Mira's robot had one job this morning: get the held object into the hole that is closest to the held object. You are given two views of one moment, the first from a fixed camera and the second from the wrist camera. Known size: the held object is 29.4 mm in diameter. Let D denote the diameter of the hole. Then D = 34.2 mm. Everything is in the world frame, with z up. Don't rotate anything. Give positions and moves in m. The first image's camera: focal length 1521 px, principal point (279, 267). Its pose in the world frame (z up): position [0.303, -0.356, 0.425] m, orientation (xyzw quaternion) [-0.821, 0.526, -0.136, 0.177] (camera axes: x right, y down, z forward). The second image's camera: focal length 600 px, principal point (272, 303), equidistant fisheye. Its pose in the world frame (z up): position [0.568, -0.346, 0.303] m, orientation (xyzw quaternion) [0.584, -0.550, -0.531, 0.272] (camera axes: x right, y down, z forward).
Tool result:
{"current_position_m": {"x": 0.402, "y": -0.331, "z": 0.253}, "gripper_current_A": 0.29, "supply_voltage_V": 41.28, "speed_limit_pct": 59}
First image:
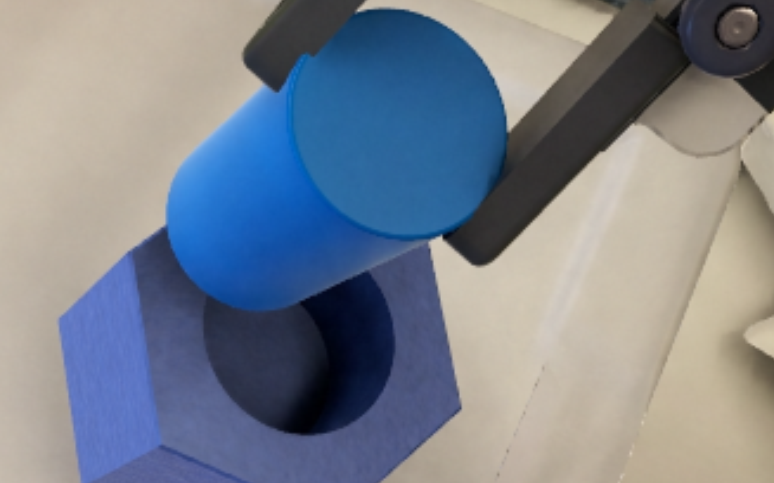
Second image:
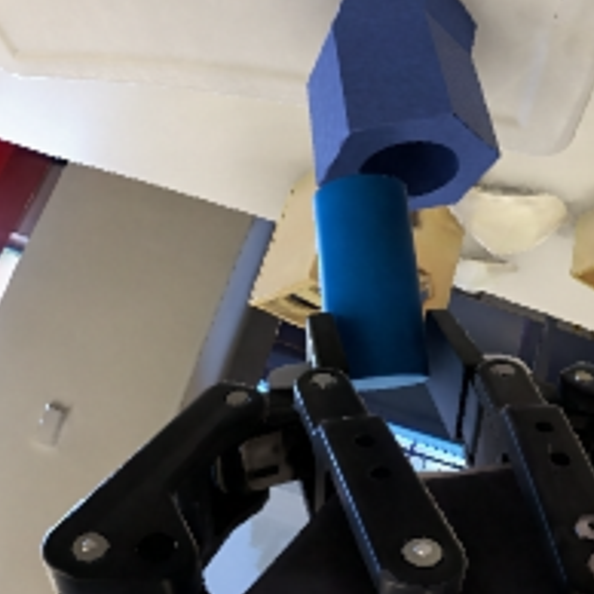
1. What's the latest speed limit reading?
59%
